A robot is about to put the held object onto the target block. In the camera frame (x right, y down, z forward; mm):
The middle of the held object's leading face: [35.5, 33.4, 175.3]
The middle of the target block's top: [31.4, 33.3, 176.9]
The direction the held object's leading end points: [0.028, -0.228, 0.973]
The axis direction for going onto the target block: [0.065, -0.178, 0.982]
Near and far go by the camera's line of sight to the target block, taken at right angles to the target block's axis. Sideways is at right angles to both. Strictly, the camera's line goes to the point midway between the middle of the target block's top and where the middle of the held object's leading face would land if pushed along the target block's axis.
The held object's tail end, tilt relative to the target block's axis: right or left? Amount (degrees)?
1 deg right

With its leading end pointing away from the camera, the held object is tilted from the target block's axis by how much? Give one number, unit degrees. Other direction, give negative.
-3

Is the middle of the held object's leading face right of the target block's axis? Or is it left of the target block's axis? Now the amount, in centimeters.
0.40 cm right
